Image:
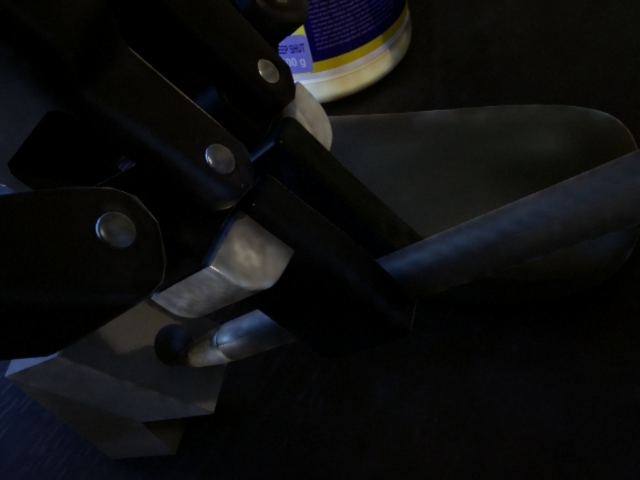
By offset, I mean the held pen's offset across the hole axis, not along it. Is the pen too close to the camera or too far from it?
Too far
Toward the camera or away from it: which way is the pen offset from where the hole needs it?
Away
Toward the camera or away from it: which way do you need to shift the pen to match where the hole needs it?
Toward
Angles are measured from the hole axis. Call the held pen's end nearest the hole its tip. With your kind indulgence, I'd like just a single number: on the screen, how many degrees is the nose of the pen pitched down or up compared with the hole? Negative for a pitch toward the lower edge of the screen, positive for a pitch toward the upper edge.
-3°
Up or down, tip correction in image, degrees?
Up 3°
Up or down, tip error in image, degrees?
Down 3°
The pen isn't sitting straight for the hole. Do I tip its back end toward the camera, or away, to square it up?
Toward
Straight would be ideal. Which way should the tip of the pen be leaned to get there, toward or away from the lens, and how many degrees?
Away from the lens, 3°
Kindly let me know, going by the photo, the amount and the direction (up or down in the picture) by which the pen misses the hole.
Down, 4.2 mm
